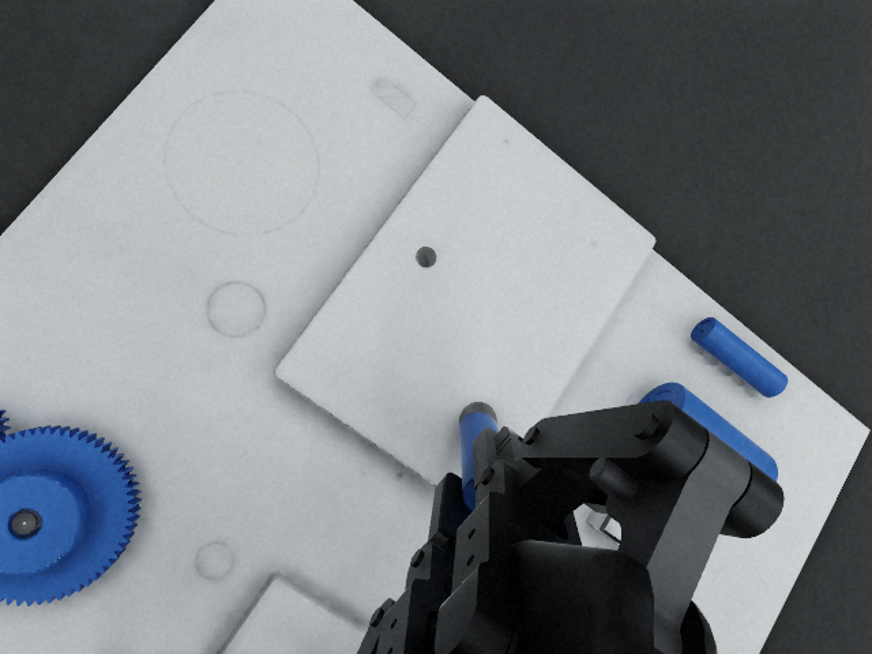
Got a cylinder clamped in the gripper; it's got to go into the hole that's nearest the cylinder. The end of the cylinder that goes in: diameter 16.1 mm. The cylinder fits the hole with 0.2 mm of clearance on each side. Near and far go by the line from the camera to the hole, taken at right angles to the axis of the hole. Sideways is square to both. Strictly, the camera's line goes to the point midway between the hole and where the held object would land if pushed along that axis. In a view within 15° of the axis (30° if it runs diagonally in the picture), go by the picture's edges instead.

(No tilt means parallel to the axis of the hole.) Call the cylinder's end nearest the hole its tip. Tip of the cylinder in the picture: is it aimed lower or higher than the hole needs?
higher
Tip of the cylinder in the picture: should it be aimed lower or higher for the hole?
lower
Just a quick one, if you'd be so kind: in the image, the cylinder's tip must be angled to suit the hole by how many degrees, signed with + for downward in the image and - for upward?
+21°
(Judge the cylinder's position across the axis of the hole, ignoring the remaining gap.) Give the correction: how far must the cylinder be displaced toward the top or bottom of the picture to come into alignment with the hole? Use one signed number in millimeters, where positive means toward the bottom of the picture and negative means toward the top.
-3 mm
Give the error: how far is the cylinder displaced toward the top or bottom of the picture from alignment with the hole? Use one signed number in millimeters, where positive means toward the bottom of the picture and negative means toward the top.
+3 mm
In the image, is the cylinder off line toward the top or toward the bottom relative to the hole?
Toward the bottom
